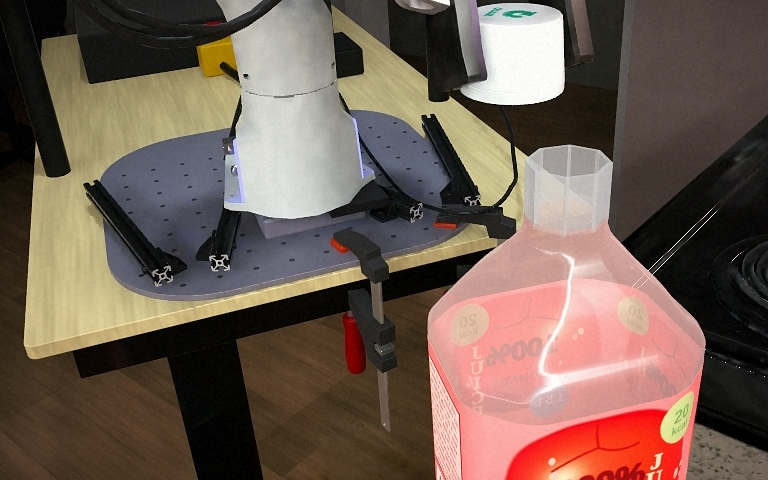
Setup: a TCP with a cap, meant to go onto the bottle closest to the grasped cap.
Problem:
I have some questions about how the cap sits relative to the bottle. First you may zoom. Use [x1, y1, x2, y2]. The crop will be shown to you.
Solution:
[380, 0, 720, 340]
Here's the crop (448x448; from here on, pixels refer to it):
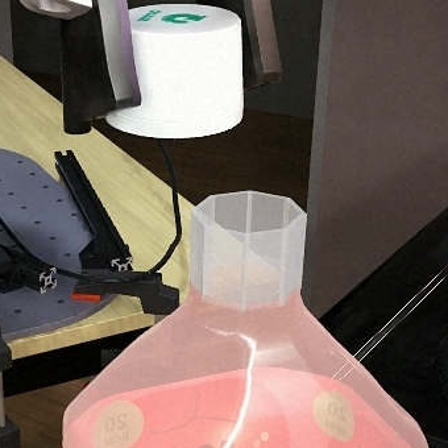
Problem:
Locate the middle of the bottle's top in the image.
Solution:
[247, 212]
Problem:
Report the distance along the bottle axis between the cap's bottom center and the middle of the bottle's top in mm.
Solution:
22.5 mm
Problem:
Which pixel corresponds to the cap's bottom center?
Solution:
[173, 115]
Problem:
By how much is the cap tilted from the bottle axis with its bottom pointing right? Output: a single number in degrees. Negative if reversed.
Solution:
-1
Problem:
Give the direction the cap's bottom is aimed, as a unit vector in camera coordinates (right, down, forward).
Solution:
[0.04, 0.87, 0.49]
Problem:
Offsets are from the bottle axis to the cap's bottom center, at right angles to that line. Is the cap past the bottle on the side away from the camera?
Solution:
Yes
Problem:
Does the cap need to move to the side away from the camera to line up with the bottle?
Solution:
No
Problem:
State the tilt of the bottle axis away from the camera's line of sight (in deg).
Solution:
66
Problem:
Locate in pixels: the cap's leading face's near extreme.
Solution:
[170, 139]
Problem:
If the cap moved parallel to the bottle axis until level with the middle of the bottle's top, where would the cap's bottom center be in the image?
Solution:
[172, 202]
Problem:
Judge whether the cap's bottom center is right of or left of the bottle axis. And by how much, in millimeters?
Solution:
18.5 mm left
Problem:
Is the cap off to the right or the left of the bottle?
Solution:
It's off to the left.
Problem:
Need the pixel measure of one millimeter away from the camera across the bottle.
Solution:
1.7
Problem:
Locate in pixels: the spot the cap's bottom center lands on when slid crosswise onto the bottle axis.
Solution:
[252, 123]
